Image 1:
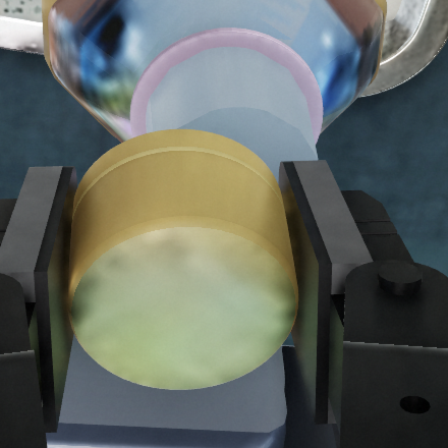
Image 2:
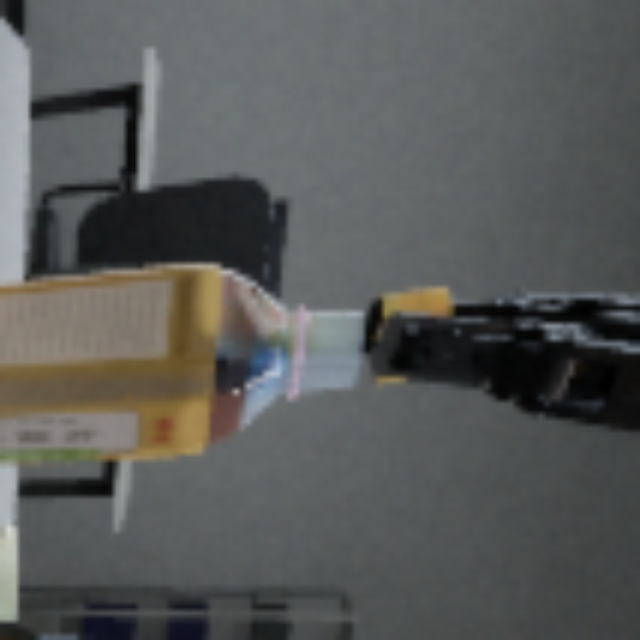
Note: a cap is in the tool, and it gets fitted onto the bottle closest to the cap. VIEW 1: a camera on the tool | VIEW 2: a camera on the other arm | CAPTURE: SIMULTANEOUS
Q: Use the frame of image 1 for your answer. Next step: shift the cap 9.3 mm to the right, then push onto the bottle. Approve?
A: No. Swing the cap's back end 5° toward the viewer, pivoting on its leading end. Then make that move, and push it straight on.

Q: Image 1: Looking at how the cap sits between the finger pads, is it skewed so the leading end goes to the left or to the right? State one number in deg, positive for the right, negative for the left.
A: -1
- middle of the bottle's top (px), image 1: (235, 181)
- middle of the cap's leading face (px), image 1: (178, 213)
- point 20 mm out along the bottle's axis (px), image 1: (244, 259)
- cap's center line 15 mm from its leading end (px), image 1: (181, 283)
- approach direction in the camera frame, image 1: [-0.04, -0.46, 0.89]
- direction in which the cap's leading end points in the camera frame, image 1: [-0.05, -0.53, 0.85]
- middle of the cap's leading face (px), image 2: (378, 341)
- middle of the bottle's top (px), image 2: (357, 349)
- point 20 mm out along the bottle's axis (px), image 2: (419, 345)
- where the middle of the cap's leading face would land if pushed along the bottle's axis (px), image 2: (355, 342)
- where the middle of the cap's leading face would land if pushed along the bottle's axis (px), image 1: (177, 185)

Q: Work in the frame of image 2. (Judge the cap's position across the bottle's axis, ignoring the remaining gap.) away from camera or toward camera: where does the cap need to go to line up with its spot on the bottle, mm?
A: toward camera, 9.0 mm

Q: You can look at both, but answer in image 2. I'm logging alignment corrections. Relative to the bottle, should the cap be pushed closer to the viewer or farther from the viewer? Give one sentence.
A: It should be pushed closer to the viewer.
